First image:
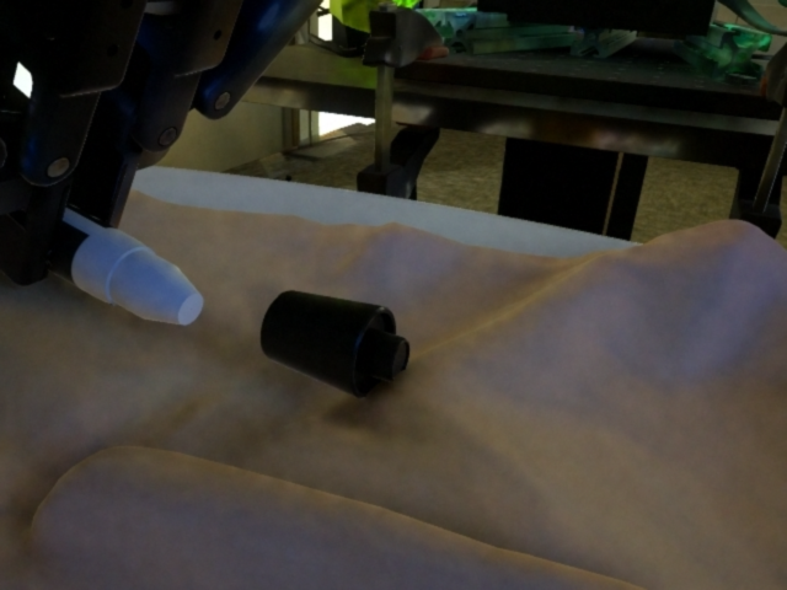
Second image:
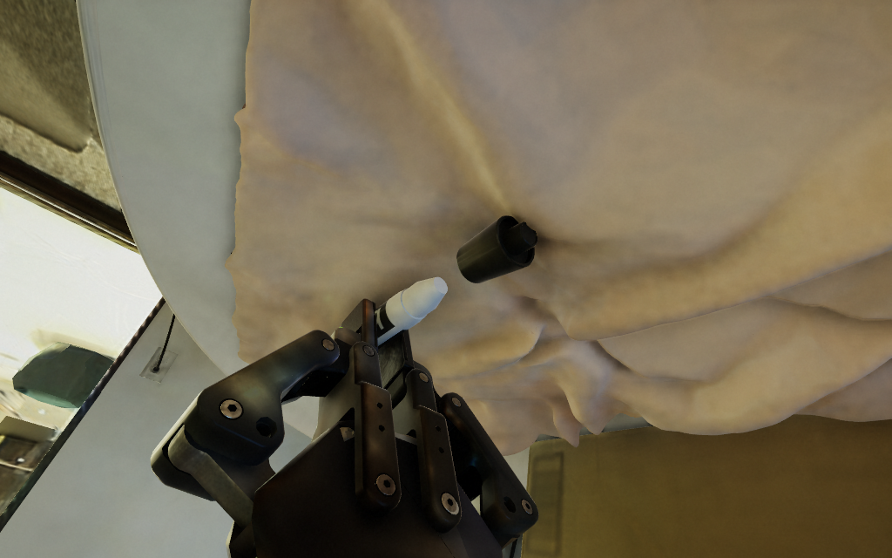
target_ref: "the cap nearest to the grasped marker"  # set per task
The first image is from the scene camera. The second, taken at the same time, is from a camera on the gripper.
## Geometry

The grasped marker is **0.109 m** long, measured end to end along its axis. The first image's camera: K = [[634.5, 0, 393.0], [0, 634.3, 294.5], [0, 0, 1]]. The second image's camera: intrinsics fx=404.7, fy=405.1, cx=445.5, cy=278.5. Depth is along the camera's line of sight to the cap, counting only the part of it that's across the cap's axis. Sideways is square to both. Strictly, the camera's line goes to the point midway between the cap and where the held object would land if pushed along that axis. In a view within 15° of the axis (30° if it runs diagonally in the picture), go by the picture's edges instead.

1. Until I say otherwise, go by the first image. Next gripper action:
Swing the grasped marker's rear end 10 degrees toward the bottom of the picture and 6 degrees to the far side, pivoting on its leading end. Shift the grasped marker 3 mm toward the top of the picture and 2 mm to the far side. Then push it straight in.
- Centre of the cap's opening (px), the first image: [282, 325]
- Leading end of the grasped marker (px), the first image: [191, 309]
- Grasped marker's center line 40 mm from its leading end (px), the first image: [68, 241]
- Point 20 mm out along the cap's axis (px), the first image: [210, 303]
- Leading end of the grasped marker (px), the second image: [440, 285]
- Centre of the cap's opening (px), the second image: [471, 264]
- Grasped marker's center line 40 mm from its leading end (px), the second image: [386, 323]
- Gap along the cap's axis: 23 mm
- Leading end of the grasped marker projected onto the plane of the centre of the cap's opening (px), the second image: [477, 265]
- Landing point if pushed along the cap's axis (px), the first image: [274, 335]
